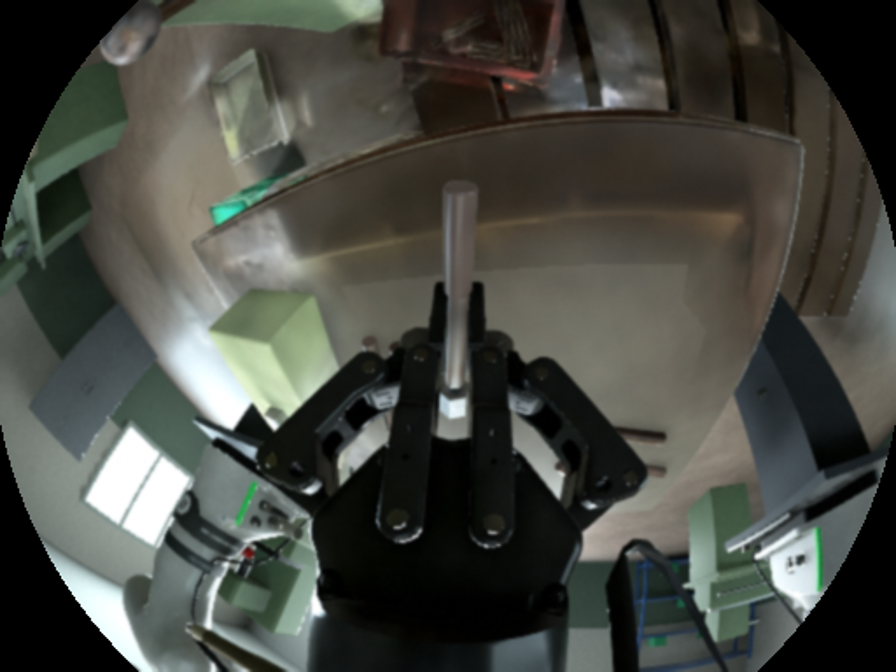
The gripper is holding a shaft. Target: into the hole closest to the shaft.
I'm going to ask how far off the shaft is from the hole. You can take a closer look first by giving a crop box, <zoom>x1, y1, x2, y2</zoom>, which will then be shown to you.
<zoom>350, 300, 530, 480</zoom>
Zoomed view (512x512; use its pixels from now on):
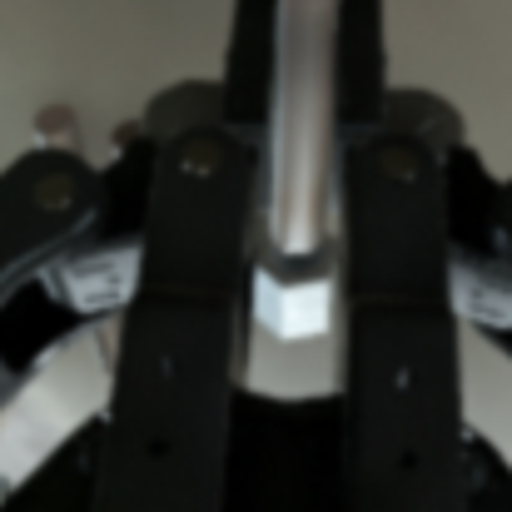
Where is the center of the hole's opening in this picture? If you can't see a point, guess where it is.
[296, 251]
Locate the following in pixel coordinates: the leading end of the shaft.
[297, 232]
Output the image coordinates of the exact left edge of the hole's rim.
[268, 250]
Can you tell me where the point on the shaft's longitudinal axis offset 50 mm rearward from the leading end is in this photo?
[303, 83]
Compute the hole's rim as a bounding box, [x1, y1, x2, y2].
[269, 230, 323, 272]
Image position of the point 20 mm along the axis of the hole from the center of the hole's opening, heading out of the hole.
[297, 194]
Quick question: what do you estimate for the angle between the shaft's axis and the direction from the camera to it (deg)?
31°
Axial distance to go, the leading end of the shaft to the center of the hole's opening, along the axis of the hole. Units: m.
0.0115 m
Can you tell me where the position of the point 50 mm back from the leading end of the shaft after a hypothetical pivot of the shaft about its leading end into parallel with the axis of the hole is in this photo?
[300, 56]
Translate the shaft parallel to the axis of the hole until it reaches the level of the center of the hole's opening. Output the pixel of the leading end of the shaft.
[297, 263]
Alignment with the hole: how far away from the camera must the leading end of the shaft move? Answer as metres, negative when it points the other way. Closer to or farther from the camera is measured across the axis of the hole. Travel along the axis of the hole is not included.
0.0037
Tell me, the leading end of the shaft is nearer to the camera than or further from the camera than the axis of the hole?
nearer
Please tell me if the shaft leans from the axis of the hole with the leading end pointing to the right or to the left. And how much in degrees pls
left, 1°
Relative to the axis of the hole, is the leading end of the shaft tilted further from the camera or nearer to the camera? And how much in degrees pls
further, 8°
